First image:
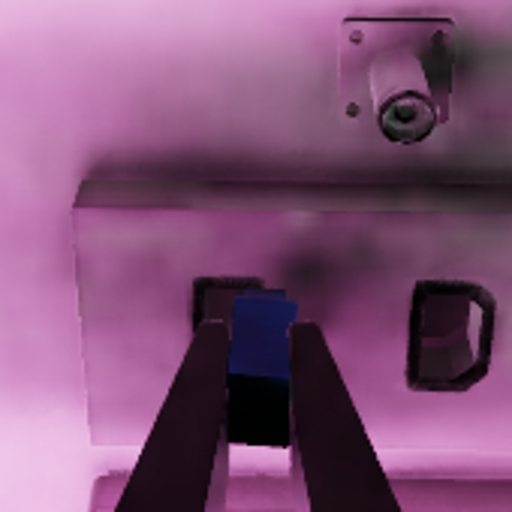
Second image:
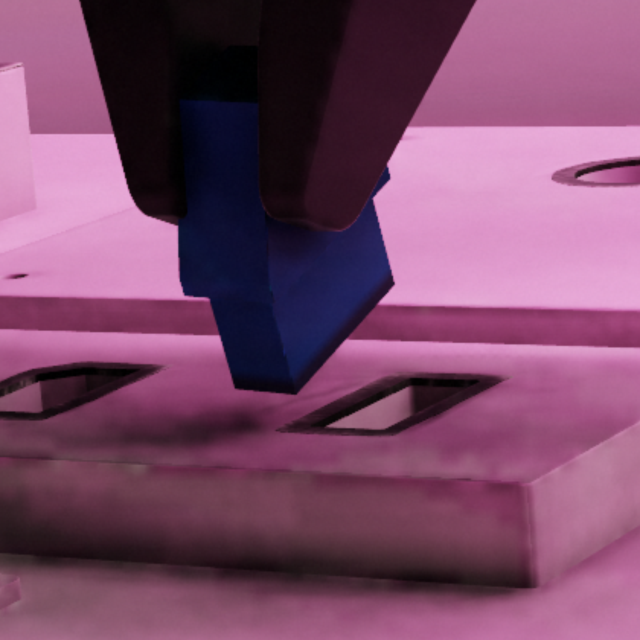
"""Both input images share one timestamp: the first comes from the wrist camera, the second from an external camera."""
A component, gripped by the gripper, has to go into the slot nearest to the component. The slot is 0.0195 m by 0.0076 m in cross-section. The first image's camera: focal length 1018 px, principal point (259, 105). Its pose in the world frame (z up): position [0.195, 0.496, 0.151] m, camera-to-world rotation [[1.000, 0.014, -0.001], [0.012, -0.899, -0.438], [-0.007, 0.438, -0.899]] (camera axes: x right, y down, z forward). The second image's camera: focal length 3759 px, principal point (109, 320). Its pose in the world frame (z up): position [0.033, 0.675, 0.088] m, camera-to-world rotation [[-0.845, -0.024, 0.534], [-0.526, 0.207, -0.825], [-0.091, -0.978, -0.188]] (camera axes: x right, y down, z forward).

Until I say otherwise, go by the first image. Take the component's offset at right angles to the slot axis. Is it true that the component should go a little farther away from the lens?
Yes
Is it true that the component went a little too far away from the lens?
No
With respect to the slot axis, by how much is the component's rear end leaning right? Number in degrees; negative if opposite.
-1.2
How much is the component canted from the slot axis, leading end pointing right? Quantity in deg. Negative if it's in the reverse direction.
1.2
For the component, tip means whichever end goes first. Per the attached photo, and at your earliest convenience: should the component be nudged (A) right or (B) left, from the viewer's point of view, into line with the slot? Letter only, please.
B
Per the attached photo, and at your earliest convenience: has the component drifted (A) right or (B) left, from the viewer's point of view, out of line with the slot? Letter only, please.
A
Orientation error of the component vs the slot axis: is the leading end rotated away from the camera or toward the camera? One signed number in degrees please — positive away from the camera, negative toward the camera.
20.1
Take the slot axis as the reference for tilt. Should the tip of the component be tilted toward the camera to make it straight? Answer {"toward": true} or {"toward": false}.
{"toward": true}
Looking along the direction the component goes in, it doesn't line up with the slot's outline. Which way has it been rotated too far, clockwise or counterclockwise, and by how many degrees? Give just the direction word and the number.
clockwise 3.8
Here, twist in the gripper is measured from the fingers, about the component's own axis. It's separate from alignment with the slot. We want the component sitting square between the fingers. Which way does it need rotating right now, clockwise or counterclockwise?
It needs rotating counterclockwise, by 5.2°.
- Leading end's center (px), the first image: (261, 344)
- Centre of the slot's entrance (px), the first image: (228, 335)
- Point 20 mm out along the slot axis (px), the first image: (223, 421)
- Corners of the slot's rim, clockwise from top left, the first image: (204, 287), (251, 287), (250, 381), (206, 380)
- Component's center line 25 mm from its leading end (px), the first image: (258, 406)
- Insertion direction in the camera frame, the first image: [0.01, -0.44, 0.90]
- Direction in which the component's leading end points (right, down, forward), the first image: [0.02, -0.10, 0.99]
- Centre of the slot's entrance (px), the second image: (396, 403)
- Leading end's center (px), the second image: (315, 335)
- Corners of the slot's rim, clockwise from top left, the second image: (307, 426), (409, 377), (483, 380), (384, 430)
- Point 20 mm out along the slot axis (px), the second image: (379, 182)
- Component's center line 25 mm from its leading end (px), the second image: (249, 89)
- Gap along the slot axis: 6.8 mm
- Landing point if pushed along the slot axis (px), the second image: (322, 410)
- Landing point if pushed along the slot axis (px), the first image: (261, 317)
